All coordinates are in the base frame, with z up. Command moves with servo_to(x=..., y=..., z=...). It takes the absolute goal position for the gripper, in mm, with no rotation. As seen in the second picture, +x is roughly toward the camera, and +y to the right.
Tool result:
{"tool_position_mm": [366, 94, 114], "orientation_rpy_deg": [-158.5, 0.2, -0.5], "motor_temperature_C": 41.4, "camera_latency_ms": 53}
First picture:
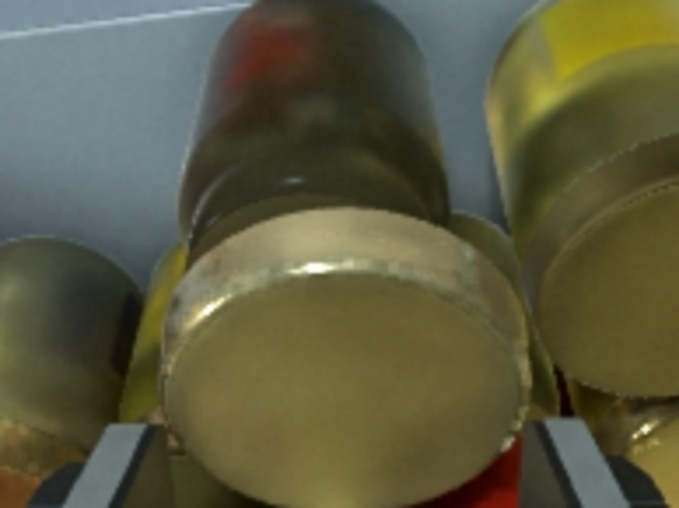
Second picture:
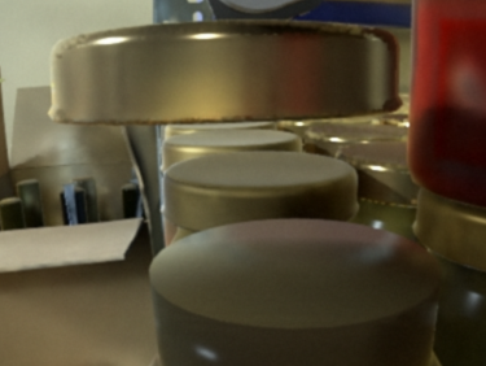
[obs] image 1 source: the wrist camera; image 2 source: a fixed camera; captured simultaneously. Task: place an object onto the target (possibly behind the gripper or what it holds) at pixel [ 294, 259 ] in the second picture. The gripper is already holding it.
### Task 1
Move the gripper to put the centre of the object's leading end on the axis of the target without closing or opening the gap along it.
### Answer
servo_to(x=372, y=104, z=114)
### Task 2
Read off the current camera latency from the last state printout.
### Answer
53 ms
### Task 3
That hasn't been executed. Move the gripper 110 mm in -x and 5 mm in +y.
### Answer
servo_to(x=256, y=99, z=114)
